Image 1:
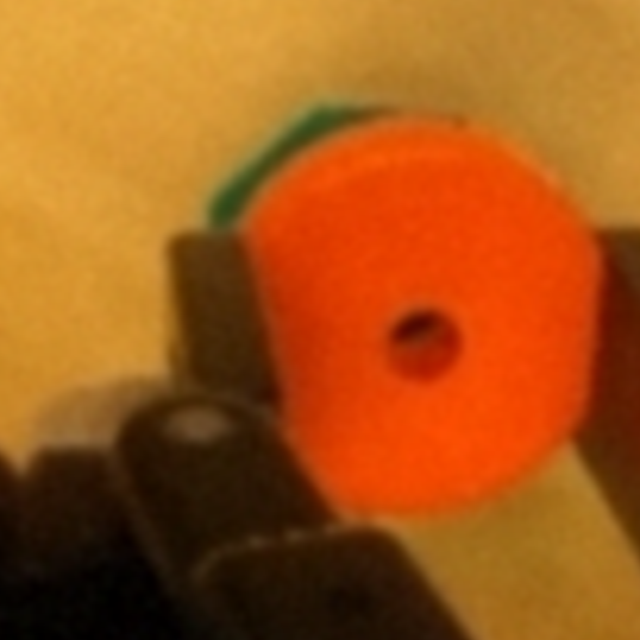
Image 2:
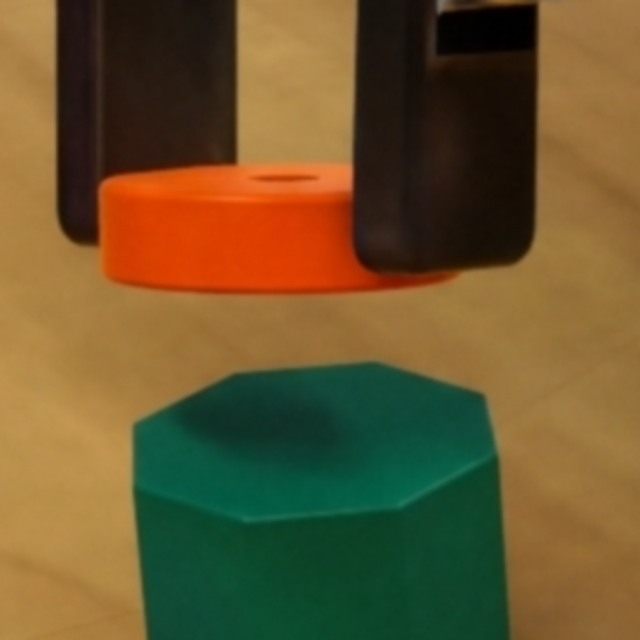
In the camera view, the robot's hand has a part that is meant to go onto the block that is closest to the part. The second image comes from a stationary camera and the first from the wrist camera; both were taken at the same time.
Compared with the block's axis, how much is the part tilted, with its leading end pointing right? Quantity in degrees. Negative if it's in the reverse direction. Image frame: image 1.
-7

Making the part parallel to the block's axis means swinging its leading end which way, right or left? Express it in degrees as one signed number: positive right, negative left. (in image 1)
7

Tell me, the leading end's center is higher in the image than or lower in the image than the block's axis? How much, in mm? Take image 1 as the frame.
higher, 0.6 mm

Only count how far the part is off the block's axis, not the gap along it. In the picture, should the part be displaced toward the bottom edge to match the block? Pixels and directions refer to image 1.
Yes

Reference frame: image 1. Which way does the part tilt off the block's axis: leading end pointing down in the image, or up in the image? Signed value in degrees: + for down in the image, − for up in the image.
-15

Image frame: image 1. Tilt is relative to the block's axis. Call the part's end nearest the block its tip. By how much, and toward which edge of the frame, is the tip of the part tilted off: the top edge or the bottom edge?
15° toward the top edge
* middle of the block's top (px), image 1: [374, 287]
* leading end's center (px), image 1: [403, 301]
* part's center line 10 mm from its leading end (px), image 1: [424, 343]
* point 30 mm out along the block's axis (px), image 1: [393, 325]
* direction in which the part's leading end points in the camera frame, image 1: [-0.03, -0.33, 0.94]
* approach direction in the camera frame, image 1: [0.10, -0.07, 0.99]
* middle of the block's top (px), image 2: [313, 436]
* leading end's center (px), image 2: [282, 276]
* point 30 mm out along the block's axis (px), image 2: [291, 164]
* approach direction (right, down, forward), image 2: [0.09, 0.92, 0.38]
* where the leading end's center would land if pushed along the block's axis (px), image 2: [295, 434]
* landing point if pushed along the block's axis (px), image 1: [391, 281]
